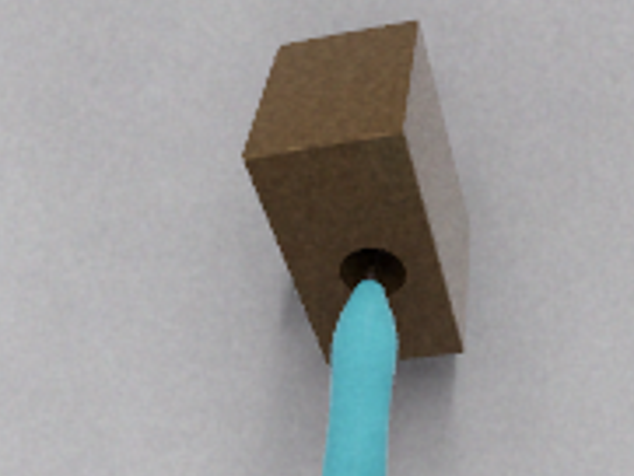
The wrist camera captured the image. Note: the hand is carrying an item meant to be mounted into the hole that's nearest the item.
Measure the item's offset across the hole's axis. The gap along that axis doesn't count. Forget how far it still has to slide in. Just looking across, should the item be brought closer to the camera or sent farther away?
farther away
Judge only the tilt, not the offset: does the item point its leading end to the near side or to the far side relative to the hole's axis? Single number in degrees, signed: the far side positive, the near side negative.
-1
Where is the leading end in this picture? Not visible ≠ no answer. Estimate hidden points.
(371, 267)
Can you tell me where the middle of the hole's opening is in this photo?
(372, 273)
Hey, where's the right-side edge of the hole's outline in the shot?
(405, 278)
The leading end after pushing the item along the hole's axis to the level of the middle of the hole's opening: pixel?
(376, 229)
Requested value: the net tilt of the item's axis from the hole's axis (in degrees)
3
